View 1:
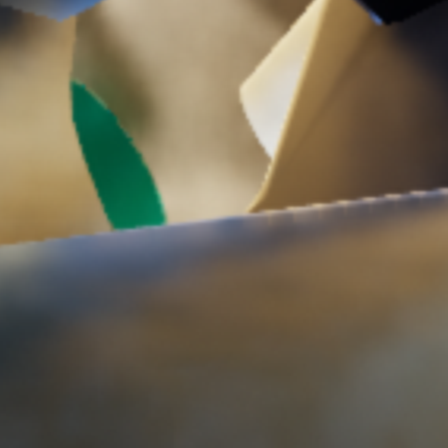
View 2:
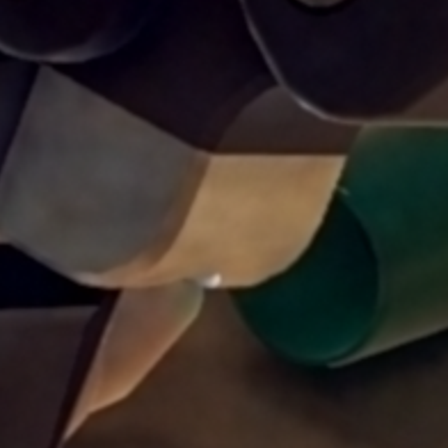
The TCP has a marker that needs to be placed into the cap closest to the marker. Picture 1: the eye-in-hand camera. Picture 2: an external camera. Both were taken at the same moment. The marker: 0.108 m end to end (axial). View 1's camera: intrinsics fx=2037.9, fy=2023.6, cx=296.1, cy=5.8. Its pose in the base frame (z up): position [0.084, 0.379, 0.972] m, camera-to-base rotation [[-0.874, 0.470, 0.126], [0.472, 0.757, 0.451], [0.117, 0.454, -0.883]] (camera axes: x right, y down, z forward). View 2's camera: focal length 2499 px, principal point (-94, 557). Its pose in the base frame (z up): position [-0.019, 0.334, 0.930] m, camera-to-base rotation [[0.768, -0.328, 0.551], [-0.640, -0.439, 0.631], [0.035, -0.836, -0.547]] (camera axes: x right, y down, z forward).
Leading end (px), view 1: (271, 131)
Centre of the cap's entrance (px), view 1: (106, 161)
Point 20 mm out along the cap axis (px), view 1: (330, 20)
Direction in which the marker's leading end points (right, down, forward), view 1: [-0.83, 0.51, 0.22]
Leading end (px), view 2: (162, 279)
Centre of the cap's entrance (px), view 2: (301, 269)
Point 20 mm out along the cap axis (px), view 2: (139, 339)
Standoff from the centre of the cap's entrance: 11.4 mm
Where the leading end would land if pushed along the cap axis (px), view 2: (252, 242)
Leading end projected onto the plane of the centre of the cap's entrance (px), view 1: (145, 209)

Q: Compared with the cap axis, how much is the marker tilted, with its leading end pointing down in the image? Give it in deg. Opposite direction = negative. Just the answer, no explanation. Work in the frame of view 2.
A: 1

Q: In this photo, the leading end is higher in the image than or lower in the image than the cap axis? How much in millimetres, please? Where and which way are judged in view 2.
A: 3.5 mm higher

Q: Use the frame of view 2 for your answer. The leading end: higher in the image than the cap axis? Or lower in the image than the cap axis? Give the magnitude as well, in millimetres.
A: 3.5 mm higher

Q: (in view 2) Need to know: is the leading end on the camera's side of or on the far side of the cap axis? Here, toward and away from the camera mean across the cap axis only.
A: Far side

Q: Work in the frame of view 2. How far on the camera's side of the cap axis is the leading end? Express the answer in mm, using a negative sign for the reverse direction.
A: -3.5

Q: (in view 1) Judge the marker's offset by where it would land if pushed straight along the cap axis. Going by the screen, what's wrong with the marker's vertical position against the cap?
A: It's low

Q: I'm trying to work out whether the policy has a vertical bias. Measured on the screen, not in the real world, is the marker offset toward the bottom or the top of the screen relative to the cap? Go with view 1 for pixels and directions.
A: Bottom
